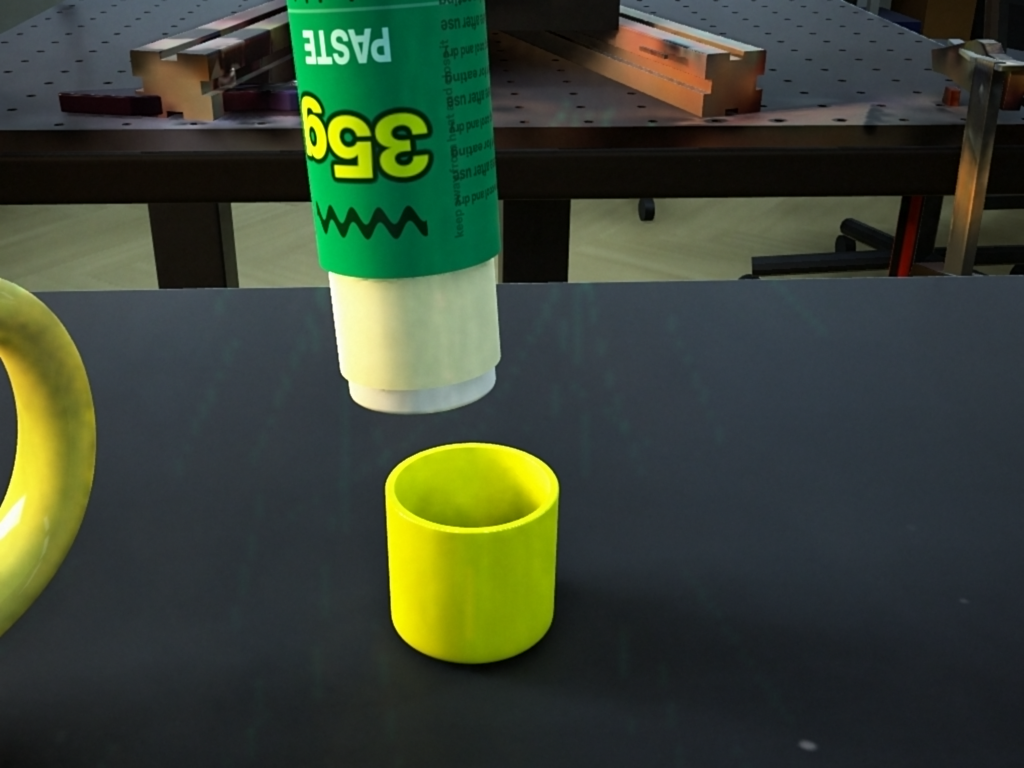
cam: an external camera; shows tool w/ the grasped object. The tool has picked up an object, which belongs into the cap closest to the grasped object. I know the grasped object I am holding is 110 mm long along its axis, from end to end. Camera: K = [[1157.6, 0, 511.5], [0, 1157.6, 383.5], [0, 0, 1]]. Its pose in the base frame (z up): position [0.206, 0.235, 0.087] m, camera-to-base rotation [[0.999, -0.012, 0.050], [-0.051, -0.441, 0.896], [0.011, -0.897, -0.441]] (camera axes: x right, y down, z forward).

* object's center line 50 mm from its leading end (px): [394, 88]
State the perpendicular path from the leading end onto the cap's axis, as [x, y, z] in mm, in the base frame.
[8.2, -1.3, 0.0]
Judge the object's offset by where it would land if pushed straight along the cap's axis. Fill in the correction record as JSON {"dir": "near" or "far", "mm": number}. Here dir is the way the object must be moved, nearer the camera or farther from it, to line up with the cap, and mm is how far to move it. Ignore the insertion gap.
{"dir": "near", "mm": 1}
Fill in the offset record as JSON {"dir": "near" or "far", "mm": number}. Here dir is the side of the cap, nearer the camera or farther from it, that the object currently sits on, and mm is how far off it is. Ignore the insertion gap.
{"dir": "far", "mm": 1}
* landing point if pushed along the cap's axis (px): [425, 482]
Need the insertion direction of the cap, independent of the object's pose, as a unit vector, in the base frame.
[0.00, 0.00, -1.00]
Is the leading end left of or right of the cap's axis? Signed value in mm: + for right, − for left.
-8
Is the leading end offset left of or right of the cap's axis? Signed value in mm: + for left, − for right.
8
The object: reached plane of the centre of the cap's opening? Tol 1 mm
no
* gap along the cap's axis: 19 mm
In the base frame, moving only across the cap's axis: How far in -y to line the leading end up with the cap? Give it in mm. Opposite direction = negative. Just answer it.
1
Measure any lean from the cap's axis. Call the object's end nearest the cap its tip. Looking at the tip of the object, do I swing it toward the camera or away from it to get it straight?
Away
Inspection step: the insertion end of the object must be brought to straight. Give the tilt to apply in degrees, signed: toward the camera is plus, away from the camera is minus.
-6°
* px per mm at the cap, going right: 5.6
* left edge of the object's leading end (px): [350, 393]
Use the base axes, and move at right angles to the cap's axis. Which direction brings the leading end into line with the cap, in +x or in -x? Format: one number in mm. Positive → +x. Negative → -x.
8
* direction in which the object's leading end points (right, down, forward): [0.06, 0.93, 0.36]
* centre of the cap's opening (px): [472, 485]
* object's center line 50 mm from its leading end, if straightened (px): [416, 92]
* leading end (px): [423, 388]
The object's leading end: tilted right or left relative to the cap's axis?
right
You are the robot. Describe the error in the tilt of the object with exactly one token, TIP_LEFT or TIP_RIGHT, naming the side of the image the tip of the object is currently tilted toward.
TIP_RIGHT
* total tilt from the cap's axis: 7 degrees
